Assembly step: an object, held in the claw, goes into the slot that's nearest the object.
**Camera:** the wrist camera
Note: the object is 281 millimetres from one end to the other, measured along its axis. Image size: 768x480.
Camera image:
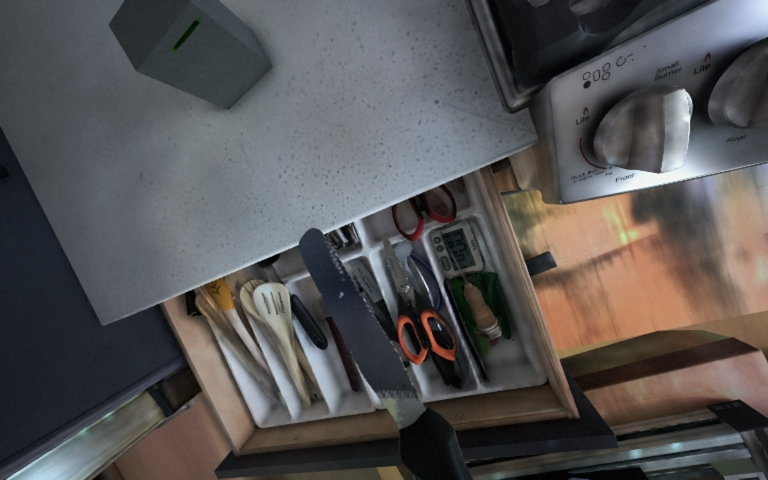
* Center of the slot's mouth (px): [186, 35]
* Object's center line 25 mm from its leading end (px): [318, 256]
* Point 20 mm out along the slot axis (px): [199, 58]
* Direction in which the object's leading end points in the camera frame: [-0.56, -0.73, 0.40]
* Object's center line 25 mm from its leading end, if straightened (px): [320, 260]
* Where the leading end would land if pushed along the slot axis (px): [191, 40]
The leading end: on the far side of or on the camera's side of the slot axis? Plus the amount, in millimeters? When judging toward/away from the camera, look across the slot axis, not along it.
4.8 mm to the far side
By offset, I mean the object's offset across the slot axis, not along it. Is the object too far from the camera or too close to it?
Too far from the camera, by 4.8 mm.
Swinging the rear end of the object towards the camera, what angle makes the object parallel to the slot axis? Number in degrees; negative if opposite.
-27
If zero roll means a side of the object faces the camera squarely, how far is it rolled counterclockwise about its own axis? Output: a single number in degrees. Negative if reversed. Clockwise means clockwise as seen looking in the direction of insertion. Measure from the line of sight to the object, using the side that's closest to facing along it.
+34
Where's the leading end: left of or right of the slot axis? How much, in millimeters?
1.8 mm right
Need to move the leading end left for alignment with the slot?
Yes
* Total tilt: 27°
